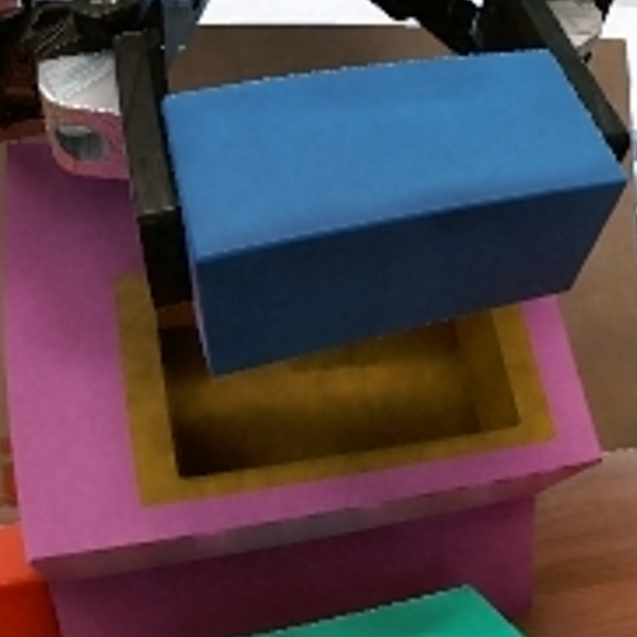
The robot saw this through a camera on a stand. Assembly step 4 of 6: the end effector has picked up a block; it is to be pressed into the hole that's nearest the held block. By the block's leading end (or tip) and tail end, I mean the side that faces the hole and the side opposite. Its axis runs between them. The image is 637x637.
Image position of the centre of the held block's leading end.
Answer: [373, 258]

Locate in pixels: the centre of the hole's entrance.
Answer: [342, 362]

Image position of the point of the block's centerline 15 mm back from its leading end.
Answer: [385, 197]

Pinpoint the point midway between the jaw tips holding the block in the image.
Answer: [409, 250]

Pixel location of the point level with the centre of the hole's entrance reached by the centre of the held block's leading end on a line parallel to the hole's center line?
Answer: [341, 311]

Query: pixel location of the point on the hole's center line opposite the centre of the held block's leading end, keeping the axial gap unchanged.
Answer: [374, 314]

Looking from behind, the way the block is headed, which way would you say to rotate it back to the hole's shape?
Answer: Clockwise.

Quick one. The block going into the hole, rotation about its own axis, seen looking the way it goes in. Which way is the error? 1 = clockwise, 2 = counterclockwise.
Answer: 2

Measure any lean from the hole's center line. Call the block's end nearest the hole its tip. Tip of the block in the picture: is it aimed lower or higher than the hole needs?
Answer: lower

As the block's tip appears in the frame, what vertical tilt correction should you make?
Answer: Tip tilted up

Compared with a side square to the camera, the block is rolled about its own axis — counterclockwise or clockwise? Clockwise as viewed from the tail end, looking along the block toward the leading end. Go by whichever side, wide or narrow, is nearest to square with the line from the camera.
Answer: counterclockwise

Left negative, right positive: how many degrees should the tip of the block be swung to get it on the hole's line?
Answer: -11°

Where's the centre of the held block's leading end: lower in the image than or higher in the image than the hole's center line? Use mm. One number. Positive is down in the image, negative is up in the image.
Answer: -10

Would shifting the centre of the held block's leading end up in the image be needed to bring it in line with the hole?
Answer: no
